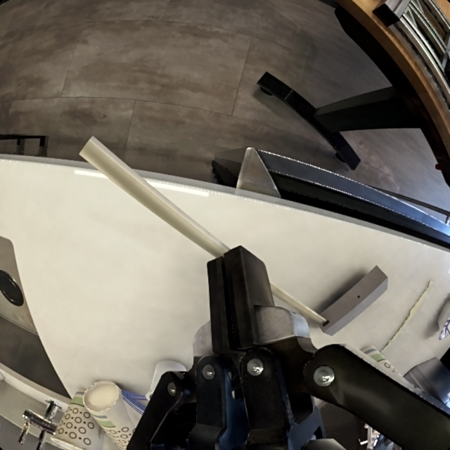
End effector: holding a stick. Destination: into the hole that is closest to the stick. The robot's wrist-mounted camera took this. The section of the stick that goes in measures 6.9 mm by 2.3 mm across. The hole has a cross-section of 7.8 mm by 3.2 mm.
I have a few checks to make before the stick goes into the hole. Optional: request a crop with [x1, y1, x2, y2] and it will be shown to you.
[270, 270, 370, 370]
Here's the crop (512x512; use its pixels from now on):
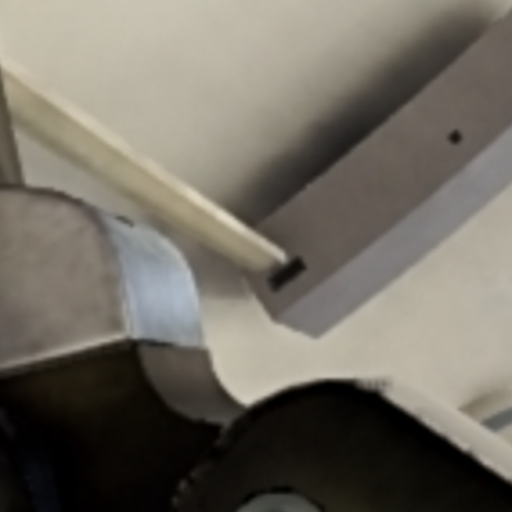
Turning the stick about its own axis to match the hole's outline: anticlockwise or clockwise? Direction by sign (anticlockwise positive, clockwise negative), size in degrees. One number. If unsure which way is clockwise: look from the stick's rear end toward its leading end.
21
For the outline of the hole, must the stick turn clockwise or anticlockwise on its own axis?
Anticlockwise
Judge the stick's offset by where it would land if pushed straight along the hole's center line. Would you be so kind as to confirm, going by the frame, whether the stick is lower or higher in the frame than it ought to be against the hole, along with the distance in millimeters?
Higher, 2.9 mm
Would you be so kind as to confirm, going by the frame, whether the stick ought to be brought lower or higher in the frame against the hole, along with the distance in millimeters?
Lower, 2.9 mm
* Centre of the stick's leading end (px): (269, 262)
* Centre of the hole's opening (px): (286, 274)
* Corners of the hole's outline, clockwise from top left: (265, 280), (298, 255), (307, 268), (274, 293)
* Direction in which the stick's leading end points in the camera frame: [0.60, 0.52, 0.61]
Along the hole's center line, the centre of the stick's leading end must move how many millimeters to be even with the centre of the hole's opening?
Can't tell exactly from this far: about 0 to 13 mm. A closer look would help.
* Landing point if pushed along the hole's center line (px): (271, 263)
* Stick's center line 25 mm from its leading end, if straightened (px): (234, 241)
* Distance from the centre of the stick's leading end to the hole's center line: 3.8 mm
